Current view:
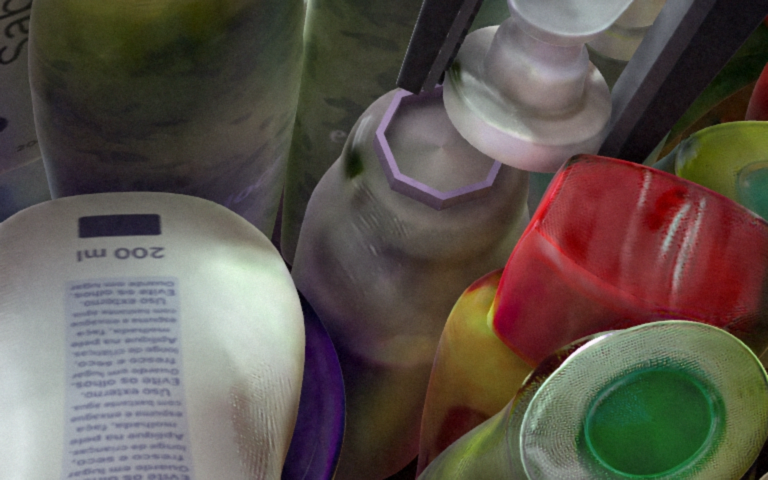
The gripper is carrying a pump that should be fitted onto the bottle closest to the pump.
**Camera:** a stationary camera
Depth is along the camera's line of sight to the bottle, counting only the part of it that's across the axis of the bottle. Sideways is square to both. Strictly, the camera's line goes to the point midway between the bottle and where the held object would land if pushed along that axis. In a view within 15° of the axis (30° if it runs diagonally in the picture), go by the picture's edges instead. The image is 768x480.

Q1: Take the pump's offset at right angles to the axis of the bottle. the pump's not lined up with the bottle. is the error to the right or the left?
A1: to the right
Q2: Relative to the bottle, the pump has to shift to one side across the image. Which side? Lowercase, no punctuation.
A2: left
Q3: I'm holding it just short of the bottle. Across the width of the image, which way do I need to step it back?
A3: To the left.
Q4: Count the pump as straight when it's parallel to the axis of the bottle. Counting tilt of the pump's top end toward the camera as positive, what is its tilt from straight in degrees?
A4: -20°
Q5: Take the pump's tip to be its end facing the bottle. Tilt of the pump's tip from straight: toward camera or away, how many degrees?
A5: Toward, 20°
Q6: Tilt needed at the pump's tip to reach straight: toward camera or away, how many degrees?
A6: Away, 20°
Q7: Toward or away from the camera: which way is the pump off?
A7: Toward the camera
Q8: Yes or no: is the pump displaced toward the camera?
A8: Yes
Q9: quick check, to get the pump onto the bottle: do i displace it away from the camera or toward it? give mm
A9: away from the camera, 2.1 mm
